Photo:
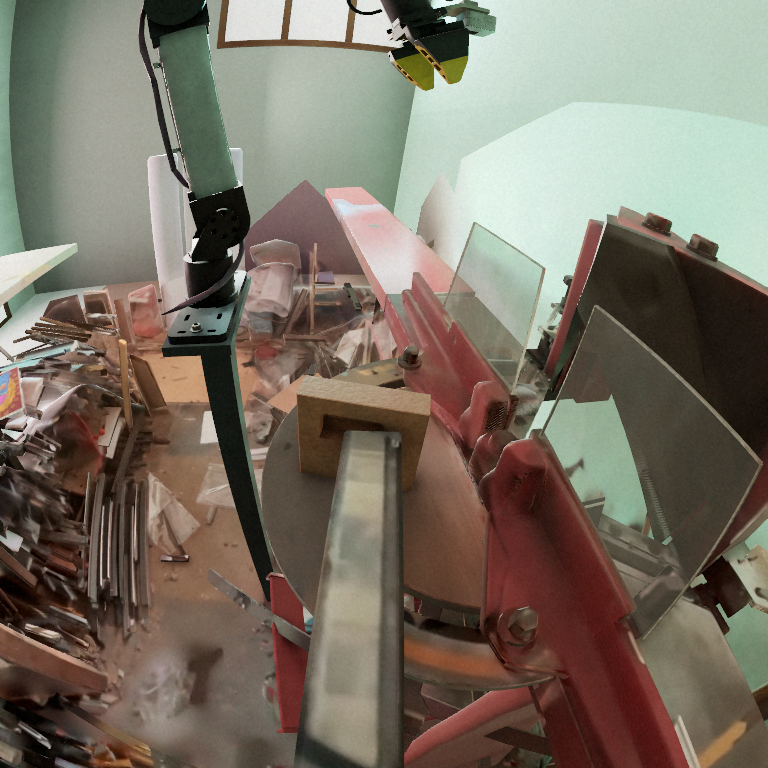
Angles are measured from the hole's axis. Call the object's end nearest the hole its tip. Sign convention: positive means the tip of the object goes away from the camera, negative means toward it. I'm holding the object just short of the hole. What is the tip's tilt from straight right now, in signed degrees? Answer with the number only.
6
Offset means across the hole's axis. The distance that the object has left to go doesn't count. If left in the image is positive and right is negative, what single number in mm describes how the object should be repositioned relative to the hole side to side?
+14.5 mm
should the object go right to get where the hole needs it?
no
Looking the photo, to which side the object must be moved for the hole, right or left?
Left
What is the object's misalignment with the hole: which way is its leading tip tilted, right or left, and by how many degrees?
Left, 8 degrees
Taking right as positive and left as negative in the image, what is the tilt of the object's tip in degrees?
-8°
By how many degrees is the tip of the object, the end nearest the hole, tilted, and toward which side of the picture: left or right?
8° to the left
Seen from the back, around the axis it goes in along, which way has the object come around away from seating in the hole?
Counterclockwise
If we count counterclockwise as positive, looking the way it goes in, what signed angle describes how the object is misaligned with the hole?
2°
